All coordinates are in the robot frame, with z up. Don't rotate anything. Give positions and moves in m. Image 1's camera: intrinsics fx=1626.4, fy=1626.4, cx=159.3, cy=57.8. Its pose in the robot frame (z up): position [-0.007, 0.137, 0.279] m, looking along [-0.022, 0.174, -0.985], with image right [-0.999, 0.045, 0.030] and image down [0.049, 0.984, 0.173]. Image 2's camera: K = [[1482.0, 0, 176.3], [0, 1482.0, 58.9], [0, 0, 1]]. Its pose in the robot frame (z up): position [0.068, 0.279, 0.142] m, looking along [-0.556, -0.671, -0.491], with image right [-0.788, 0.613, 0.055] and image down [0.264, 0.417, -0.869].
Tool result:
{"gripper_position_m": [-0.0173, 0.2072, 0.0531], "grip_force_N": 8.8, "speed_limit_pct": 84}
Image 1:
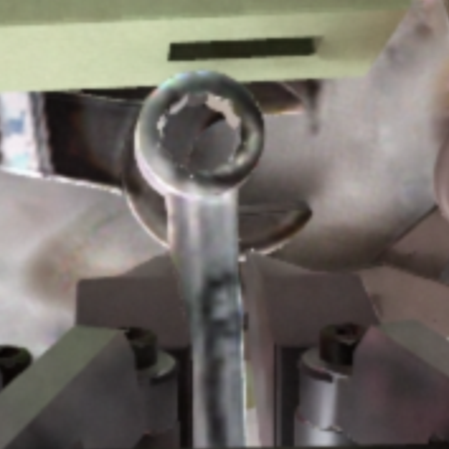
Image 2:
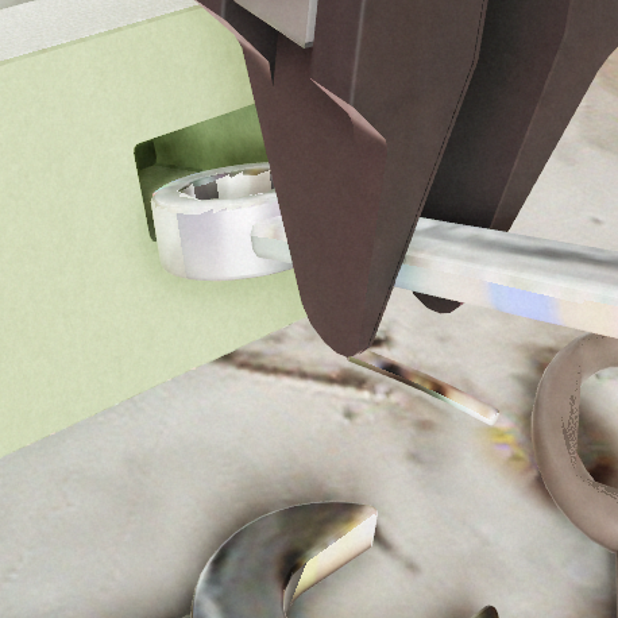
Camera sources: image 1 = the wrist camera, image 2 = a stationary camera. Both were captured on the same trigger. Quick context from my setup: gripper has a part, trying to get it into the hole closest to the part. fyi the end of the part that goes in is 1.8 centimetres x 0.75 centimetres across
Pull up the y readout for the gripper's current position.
0.2072
